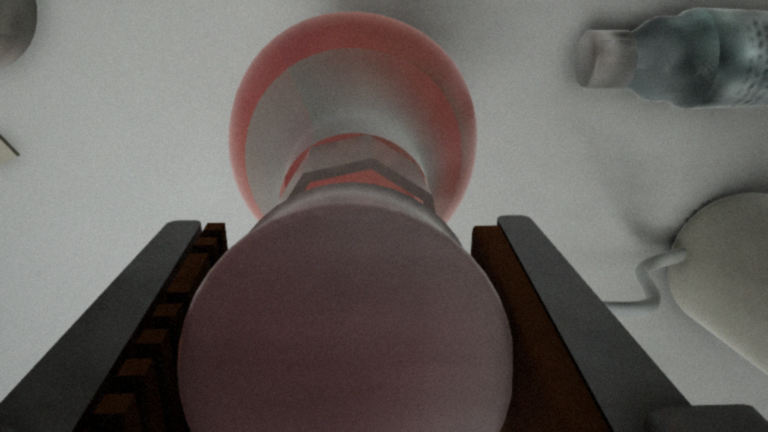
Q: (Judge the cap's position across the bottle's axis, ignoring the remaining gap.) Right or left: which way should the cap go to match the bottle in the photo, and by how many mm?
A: Right, 0.9 mm

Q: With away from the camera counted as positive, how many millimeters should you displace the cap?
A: -5.0 mm

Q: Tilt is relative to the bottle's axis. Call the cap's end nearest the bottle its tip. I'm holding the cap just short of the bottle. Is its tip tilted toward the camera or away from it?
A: Away from the camera.

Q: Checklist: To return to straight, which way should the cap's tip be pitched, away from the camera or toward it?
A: The tip should be pitched 12° toward the camera.

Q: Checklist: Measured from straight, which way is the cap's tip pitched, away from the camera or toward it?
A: The tip is pitched 12° away from the camera.
